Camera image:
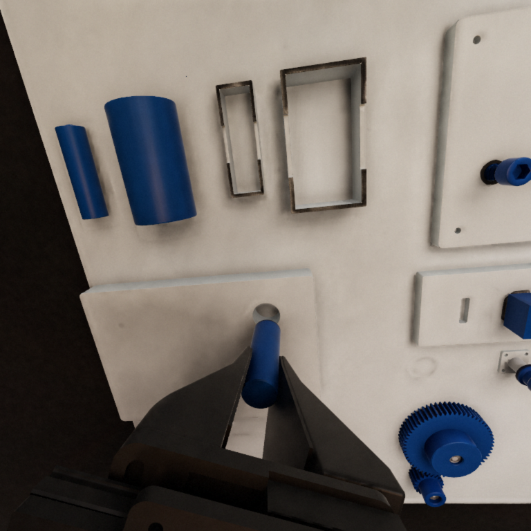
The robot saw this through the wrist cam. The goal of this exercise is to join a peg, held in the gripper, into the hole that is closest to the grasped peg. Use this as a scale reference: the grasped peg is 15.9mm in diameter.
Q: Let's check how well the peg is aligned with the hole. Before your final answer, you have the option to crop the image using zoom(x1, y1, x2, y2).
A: zoom(210, 270, 330, 390)
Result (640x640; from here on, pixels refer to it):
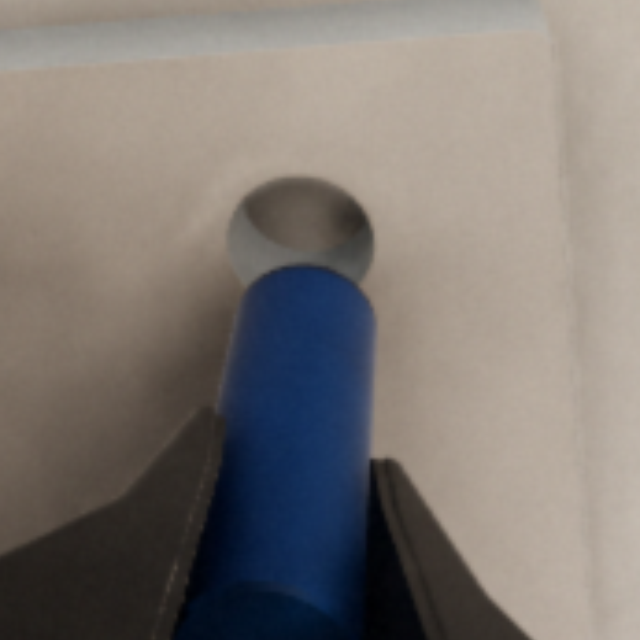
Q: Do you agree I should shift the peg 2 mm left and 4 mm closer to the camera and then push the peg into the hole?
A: Yes. It's already straight, so go ahead.
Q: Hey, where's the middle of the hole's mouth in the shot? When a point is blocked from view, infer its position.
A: (300,244)
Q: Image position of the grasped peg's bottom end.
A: (305,325)
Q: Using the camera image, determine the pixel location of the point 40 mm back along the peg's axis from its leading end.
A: (274,576)
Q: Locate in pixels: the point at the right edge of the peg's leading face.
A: (376,334)
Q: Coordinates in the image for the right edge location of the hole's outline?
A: (373,253)
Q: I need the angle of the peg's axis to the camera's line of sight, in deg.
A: 32°
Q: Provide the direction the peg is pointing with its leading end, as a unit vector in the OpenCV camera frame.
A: [0.07, -0.32, 0.94]
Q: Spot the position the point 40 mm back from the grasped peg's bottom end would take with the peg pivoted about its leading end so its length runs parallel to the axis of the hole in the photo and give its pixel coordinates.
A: (276,572)
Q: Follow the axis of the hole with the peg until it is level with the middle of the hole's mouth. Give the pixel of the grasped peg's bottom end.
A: (311,274)
